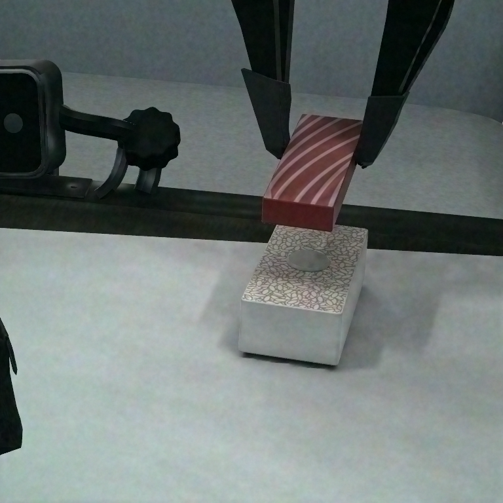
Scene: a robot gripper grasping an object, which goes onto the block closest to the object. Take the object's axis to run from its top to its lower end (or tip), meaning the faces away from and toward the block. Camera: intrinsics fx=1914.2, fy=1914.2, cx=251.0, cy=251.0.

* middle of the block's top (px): [308, 258]
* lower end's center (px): [315, 182]
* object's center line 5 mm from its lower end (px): [315, 169]
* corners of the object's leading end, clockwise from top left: [299, 136], [364, 144], [332, 232], [260, 224]
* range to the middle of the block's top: 68.7 cm
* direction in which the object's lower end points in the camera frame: [-0.04, 0.89, 0.46]

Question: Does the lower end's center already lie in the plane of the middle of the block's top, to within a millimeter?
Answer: no
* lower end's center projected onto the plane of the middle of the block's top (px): [310, 247]
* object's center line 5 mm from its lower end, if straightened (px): [316, 169]
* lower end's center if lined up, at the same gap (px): [313, 193]

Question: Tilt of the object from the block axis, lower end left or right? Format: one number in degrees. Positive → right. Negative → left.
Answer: 0.7

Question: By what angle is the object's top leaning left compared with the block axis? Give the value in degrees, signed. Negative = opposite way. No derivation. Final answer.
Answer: 0.7

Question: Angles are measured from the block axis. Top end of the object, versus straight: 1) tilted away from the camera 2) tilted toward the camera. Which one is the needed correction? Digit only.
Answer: 1

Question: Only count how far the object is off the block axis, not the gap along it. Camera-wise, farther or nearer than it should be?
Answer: Farther

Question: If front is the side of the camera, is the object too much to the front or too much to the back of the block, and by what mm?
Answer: Too much to the back, 9.6 mm.
